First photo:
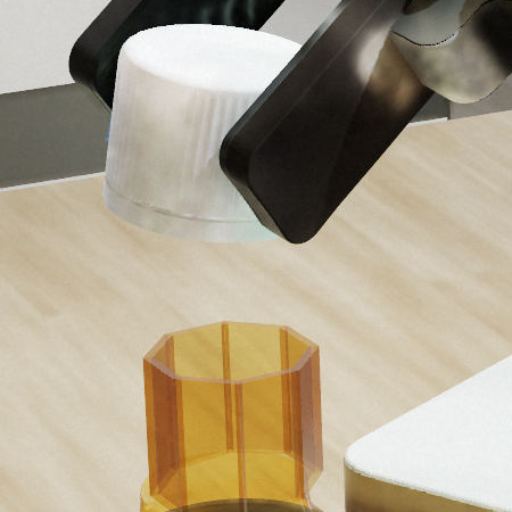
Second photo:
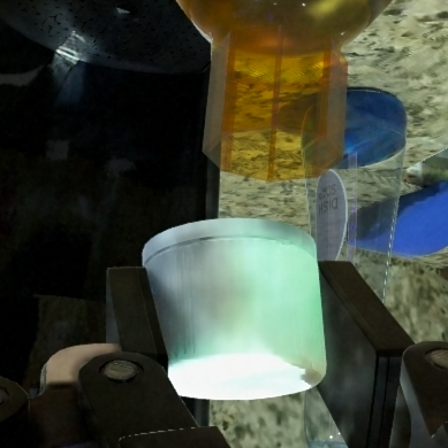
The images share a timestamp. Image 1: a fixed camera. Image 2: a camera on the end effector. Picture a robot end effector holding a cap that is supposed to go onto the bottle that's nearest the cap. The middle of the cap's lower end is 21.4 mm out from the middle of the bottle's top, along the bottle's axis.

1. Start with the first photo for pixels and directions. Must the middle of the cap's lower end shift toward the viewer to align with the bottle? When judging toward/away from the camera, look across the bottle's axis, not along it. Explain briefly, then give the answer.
The first photo: leading end at (206, 205), bottle at (231, 351)
The second photo: leading end at (227, 251), bottle at (271, 155)
Let g be the gap along the axis, d the offset away from the first photo's camera, and s the offset to the right in the first photo
s ≈ -2.7 mm
In the first photo it looks 22.4 mm out along the axis: 0.93 g + 0.36 d = 22.4
In the second photo it looks -6.6 mm across the axis (right is positive): -0.66 d + 0.75 s = -6.6
Solving: g = 21.4 mm, d = 6.9 mm
Answer: yes

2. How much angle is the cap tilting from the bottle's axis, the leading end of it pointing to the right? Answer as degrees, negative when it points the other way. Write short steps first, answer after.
Leading end at (206, 205)
20 mm back along its center line: (218, 81)
If it were straight, that would be at (200, 79)
The difference has a component of 17.8 px to the right
At about 6.65 px/mm, that's 17.8 / 6.65 = 2.7 mm
Its back end leans asin(2.7 / 20) = 8° that way, so its leading end points to the left
Answer: -8

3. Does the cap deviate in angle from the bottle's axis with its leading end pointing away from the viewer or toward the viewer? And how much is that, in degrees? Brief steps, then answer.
If it were straight, the cap would be seen about 71° from end-on
It's seen about 69° from end-on
Its back end leans 71 - 69 = 2° toward the viewer, so its leading end points away from the viewer
Answer: away, 2°
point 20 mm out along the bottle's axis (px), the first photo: (225, 228)
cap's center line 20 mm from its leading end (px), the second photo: (231, 356)
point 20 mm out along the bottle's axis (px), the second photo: (264, 252)
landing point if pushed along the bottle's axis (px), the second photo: (237, 146)
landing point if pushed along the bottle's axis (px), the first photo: (212, 336)

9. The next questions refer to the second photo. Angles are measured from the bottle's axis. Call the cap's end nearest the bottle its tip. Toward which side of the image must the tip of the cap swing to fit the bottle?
Right
